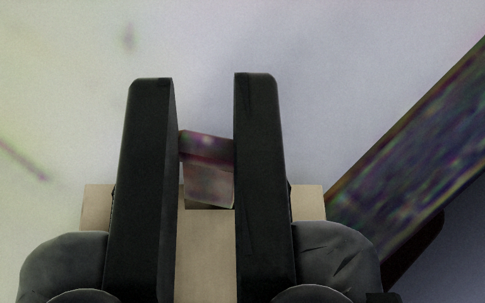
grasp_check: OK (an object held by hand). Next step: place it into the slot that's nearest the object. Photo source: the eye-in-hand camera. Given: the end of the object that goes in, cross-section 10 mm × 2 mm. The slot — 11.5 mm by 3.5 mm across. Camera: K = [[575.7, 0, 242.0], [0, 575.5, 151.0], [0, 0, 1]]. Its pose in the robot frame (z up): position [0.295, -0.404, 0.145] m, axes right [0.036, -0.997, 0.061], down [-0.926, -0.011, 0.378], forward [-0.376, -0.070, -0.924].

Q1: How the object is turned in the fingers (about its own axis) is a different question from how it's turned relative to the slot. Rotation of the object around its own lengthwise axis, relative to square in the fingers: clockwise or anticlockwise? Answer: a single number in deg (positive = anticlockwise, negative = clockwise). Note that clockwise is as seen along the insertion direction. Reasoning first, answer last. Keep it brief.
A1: Across its leading end, its midline runs from [185, 195] to [232, 205]
Square in the fingers, that would run from [184, 200] to [233, 200]
So it's rolled about 14° clockwise
Answer: -14
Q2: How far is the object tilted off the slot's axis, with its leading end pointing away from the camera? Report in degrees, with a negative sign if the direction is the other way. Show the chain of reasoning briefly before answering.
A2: If it were straight, the object would be seen about 28° from end-on
It's seen about 31° from end-on
Its tail end leans 31 - 28 = 3° further from the camera, so its leading end points nearer to the camera
Answer: -3
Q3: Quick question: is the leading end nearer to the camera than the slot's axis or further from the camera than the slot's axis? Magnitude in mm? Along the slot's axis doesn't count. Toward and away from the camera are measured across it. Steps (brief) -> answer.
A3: Leading end at [208, 200], slot at [212, 202]
Gap along the axis ≈ 1.0 mm
Pushed straight in, it lands at [208, 202]
Its miss has a component of 0.8 px nearer to the camera
Scale that way ≈ 4.3 px/mm
Offset = 0.8 / 4.3 = 0.2 mm
Answer: Nearer, 0.2 mm
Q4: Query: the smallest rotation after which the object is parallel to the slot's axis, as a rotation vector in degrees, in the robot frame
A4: [0, -2, -1]
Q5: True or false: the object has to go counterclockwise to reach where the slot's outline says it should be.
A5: True.
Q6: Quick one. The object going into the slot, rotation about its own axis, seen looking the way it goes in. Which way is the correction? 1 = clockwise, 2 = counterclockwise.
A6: 2
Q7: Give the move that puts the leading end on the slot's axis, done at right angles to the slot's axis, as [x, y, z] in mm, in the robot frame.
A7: [0.1, -0.7, -0.1]
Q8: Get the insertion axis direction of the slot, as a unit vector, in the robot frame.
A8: [-0.82, 0.00, -0.57]
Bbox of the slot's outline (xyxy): [183, 194, 240, 209]
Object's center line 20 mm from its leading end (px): [209, 142]
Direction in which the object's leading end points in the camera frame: [-0.05, 0.58, 0.81]
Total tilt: 2 degrees
